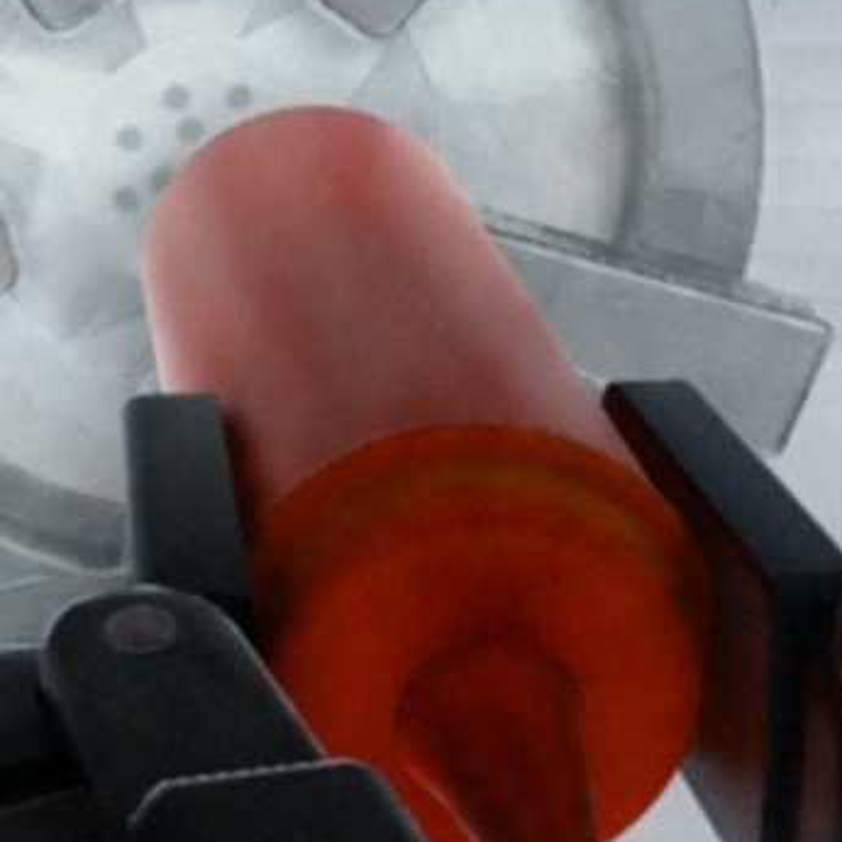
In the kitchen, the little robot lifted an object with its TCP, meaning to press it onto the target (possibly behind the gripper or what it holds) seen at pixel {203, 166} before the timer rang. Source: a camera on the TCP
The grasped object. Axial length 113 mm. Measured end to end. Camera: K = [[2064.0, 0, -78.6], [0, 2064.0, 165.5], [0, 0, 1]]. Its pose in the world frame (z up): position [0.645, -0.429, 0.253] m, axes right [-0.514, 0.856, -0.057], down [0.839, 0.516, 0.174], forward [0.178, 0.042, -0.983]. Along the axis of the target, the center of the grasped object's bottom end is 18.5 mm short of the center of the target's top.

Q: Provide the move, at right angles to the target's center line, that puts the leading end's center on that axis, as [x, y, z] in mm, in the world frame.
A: [-0.8, -11.9, 0.0]

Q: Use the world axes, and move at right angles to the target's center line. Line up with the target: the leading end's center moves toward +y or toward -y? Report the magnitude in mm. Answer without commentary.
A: -y, 11.9 mm

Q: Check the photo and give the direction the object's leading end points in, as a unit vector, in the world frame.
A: [-0.09, -0.06, -0.99]

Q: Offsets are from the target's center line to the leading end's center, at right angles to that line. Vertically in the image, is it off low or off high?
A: Low

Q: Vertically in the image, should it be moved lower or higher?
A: Higher

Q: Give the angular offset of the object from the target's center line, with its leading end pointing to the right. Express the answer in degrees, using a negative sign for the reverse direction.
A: 0

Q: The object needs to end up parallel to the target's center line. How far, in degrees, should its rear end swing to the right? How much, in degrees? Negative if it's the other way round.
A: 0

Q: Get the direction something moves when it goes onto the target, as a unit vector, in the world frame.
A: [0.00, 0.00, -1.00]

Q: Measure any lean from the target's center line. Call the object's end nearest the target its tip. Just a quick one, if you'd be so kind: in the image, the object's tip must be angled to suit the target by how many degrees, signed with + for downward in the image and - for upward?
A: +6°

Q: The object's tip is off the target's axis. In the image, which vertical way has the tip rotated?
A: Up

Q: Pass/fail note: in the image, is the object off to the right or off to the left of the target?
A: Off to the right
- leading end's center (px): [305, 259]
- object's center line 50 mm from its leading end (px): [380, 450]
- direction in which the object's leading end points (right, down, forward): [0.05, -0.28, 0.96]
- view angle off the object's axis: 20°
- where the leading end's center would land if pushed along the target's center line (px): [285, 225]
